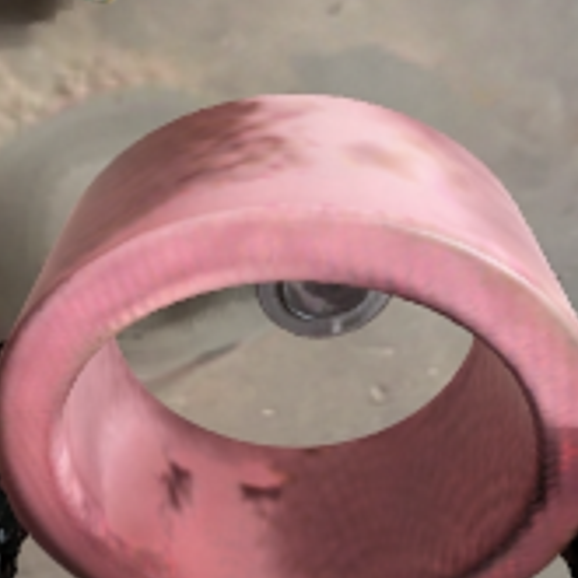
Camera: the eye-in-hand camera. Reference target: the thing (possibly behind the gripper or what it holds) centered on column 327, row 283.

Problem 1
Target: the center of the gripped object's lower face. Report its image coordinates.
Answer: [291, 316]
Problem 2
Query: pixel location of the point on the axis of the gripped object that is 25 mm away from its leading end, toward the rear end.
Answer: [292, 449]
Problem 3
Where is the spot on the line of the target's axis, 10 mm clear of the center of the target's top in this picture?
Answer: [338, 315]
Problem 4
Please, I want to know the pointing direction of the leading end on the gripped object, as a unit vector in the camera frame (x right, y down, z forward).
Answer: [0.04, -0.51, 0.86]
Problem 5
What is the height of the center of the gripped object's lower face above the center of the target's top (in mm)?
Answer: 27.5 mm
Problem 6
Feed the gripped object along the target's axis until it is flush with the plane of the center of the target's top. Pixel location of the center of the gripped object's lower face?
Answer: [269, 222]
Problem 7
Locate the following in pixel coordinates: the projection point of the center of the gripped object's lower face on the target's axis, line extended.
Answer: [360, 383]
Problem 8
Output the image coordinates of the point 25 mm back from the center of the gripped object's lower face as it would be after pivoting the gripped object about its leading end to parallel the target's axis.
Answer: [322, 446]
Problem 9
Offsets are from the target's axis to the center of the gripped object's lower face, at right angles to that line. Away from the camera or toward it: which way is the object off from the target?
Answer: toward
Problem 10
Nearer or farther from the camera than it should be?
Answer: nearer
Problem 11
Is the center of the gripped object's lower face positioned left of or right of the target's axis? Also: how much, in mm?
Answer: Left, 7.3 mm
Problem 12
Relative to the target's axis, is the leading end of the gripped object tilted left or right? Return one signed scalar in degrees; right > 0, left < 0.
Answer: +8
